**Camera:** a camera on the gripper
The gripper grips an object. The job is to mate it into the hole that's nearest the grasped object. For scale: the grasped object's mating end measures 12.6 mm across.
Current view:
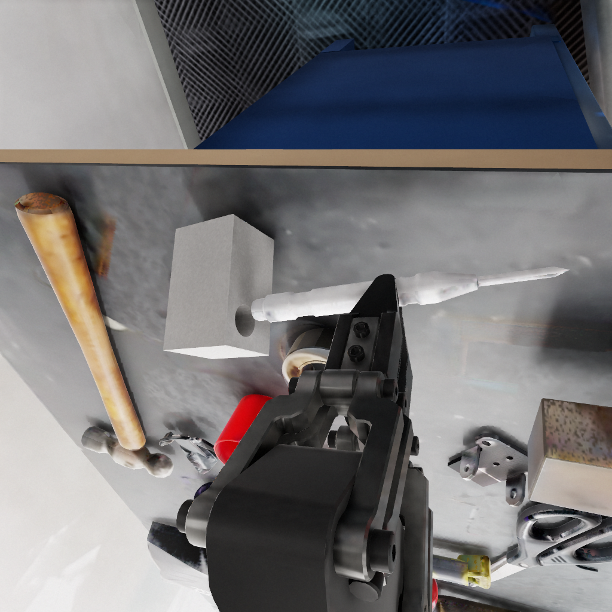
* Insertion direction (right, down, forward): [-0.87, 0.10, 0.49]
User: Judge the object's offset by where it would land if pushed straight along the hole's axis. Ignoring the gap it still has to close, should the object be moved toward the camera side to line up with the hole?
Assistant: Yes
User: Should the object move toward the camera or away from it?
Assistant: toward
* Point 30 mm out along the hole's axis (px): (300, 314)
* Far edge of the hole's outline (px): (254, 319)
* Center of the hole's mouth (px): (245, 320)
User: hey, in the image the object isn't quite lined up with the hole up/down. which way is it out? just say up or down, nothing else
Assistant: up
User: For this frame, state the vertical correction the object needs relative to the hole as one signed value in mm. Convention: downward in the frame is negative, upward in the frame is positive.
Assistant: -4.1 mm
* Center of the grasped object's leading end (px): (254, 310)
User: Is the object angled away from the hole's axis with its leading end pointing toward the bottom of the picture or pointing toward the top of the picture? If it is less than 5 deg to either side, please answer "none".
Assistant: none
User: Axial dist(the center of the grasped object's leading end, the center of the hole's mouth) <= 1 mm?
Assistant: No
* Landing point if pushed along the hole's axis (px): (246, 311)
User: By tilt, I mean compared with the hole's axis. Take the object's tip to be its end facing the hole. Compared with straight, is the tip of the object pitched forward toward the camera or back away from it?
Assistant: The tip is pitched forward toward the camera.
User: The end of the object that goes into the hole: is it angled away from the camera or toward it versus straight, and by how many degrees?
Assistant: Toward the camera, 10°
